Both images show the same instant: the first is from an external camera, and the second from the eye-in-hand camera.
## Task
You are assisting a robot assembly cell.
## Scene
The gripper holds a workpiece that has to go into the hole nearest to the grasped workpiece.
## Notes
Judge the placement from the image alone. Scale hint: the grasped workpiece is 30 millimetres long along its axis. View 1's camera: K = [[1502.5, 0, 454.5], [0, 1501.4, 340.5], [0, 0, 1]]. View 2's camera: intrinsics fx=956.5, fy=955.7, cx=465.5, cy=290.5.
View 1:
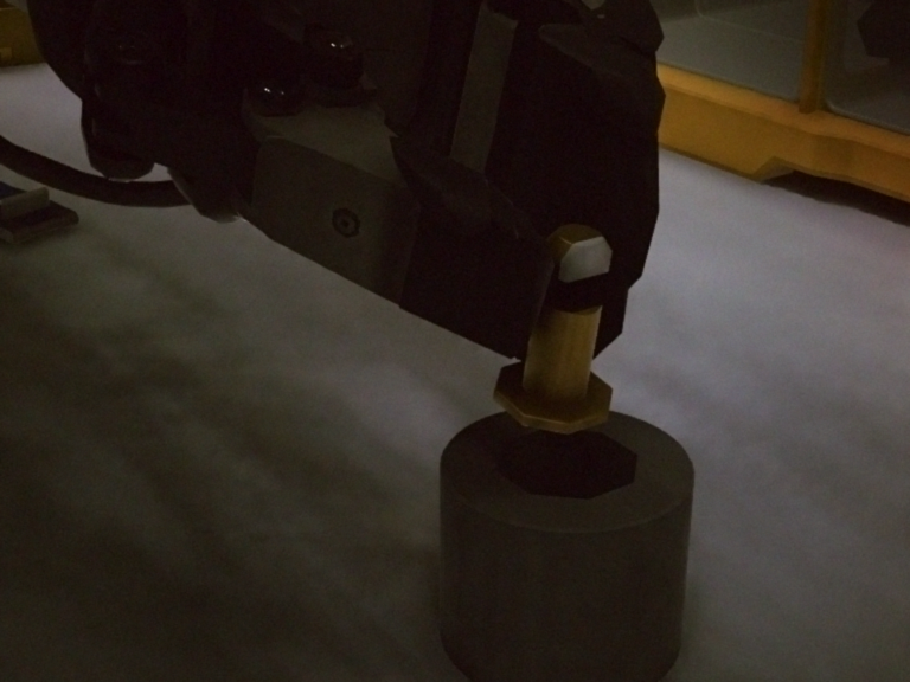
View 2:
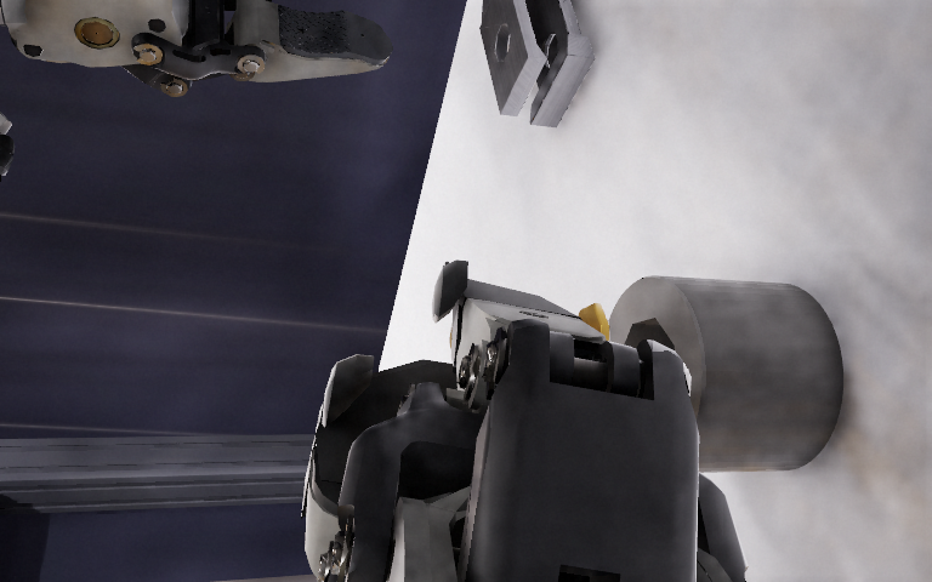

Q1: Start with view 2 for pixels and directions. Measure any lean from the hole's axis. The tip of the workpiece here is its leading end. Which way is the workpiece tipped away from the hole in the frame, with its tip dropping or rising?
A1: dropping
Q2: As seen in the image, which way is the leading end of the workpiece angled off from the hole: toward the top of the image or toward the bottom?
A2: bottom
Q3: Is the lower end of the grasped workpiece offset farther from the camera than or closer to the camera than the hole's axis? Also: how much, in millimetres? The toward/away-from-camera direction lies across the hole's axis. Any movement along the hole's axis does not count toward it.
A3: 1.8 mm closer
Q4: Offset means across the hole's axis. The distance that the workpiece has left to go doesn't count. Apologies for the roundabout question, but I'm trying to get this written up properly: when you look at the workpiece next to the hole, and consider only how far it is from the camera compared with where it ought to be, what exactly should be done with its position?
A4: Move it farther from the camera
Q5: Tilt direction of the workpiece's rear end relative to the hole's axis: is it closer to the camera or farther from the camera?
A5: Farther
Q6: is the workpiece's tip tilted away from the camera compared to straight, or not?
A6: no
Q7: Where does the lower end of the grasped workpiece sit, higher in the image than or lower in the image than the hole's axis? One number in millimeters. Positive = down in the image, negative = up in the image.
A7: -4.6
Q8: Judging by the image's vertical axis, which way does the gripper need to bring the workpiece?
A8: Down
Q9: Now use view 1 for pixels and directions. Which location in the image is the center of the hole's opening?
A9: (566, 461)
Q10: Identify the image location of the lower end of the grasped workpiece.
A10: (552, 400)
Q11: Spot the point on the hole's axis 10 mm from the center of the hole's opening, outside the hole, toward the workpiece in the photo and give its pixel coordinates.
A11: (569, 407)
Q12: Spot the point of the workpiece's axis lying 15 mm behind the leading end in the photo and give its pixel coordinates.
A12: (566, 318)
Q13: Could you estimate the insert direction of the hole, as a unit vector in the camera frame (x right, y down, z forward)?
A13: [0.00, 0.91, 0.42]
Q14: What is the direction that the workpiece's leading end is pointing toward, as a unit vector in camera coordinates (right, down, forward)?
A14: [-0.11, 0.85, 0.52]
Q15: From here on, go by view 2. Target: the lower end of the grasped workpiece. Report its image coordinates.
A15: (594, 350)
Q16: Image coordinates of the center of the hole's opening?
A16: (646, 373)
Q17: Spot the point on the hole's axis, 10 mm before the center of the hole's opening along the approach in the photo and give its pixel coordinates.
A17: (603, 372)
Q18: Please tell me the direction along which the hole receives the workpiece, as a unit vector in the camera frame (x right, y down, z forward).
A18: [0.94, 0.05, 0.34]
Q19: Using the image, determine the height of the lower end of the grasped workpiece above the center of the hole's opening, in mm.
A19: 13.3
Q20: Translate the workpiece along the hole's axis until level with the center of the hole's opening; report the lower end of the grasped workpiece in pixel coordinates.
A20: (650, 351)
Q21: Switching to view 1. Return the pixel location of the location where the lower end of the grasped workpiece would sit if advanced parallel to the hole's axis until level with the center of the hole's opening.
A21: (549, 473)
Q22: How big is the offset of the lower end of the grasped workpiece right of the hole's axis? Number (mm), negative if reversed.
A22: -2.7
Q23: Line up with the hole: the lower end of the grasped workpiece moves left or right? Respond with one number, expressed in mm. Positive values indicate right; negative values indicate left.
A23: 2.7
